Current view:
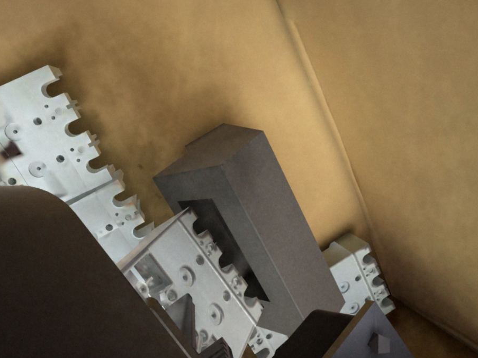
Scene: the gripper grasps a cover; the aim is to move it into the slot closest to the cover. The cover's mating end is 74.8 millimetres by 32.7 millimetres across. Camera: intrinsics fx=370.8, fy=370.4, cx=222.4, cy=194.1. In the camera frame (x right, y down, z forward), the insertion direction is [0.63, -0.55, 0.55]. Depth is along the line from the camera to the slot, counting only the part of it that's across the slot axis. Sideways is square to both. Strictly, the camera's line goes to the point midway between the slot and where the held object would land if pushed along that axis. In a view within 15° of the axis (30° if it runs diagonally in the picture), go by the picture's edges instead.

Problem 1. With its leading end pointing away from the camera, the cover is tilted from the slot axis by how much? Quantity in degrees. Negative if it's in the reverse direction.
+24
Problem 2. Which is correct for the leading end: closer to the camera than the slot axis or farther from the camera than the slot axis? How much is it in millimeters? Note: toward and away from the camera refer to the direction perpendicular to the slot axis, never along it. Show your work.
Leading end at (208, 267), slot at (223, 251)
Gap along the axis ≈ 15.1 mm
Pushed straight in, it lands at (223, 251)
Its miss has a component of 0.2 px closer to the camera
Scale that way ≈ 0.74 px/mm
Offset = 0.2 / 0.74 = 0.3 mm
Final answer: 0.3 mm closer
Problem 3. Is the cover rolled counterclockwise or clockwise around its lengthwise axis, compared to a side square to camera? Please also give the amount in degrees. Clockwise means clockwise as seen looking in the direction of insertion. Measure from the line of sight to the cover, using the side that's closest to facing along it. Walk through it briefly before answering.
Across its leading end, its midline runs from (171, 217) to (243, 314)
Square to the camera, that would run from (159, 230) to (258, 305)
So it's rolled about 21° clockwise
Final answer: 21 deg clockwise
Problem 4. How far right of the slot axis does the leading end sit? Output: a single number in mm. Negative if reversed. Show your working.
Leading end at (208, 267), slot at (223, 251)
Gap along the axis ≈ 15.1 mm
Pushed straight in, it lands at (223, 251)
Its miss has a component of 0.1 px right
Scale that way ≈ 1.6 px/mm
Offset = 0.1 / 1.6 = 0.1 mm
Final answer: +0.1
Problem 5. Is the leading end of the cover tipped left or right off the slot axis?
Left
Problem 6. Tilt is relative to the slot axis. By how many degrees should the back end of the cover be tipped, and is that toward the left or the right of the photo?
5°, toward the left.
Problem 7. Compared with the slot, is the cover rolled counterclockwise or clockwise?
Counterclockwise
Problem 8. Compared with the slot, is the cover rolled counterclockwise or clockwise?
Counterclockwise
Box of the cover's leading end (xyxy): [154, 206, 264, 321]
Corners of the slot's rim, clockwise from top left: (177, 201), (211, 198), (270, 302), (232, 293)
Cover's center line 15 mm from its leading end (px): (197, 281)
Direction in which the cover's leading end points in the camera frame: [0.37, -0.39, 0.84]
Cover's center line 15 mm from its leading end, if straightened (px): (191, 284)
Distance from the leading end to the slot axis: 0.3 mm
